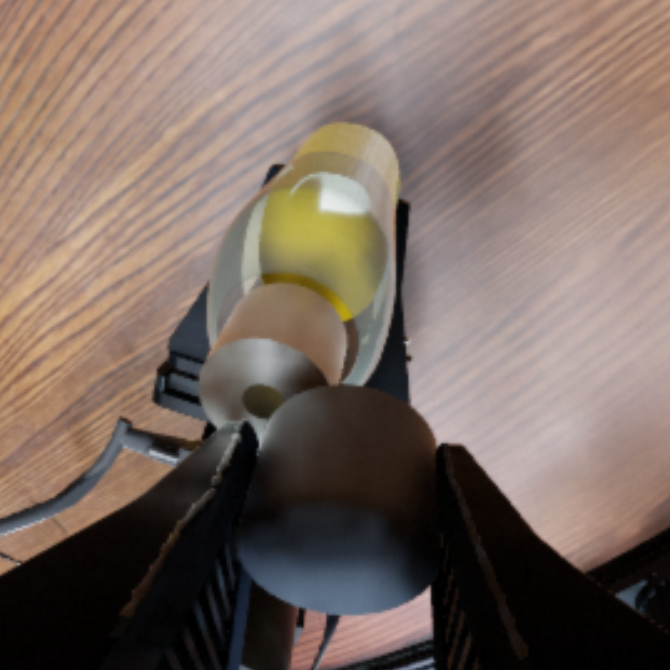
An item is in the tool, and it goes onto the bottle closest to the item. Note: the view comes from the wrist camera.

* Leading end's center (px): (349, 454)
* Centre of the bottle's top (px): (263, 402)
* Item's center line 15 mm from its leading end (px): (342, 513)
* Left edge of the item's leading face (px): (264, 433)
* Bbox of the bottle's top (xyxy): [197, 340, 332, 455]
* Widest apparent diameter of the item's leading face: 174 px
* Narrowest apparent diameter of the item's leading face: 126 px
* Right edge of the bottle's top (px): (331, 419)
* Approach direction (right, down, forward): [0.01, -0.31, 0.95]
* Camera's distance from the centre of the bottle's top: 11.0 cm
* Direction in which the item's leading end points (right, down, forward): [0.01, -0.35, 0.94]
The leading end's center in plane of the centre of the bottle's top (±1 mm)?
No
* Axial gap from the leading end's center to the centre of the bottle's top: 4.4 mm
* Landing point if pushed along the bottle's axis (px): (351, 439)
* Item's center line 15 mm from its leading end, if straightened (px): (342, 511)
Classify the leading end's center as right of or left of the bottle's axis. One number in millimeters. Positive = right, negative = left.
17.8
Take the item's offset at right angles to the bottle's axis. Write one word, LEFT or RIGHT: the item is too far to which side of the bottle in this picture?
RIGHT
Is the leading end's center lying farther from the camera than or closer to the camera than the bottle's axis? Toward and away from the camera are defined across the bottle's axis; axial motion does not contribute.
Farther
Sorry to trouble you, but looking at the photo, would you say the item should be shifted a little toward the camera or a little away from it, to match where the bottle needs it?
toward
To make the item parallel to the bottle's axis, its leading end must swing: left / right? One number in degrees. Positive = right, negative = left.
0
